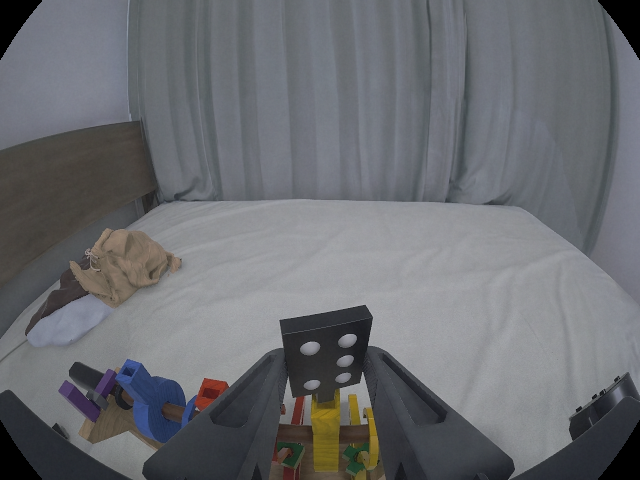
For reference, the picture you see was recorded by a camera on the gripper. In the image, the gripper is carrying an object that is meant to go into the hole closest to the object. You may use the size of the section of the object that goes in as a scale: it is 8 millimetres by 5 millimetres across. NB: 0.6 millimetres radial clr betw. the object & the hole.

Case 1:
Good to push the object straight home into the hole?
No. Twist the object 16° clockwise, as seen from its top. Then push it straight in.
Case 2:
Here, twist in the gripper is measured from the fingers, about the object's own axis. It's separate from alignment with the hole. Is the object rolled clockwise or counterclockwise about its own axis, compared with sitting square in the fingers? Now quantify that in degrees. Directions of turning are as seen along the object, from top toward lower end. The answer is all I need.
15° counterclockwise
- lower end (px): (324, 400)
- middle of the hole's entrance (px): (325, 402)
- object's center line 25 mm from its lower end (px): (325, 373)
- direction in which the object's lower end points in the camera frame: [0.00, 0.89, 0.45]
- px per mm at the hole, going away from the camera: 1.7
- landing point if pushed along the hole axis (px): (324, 402)
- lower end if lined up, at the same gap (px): (325, 399)
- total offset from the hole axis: 0.05 cm
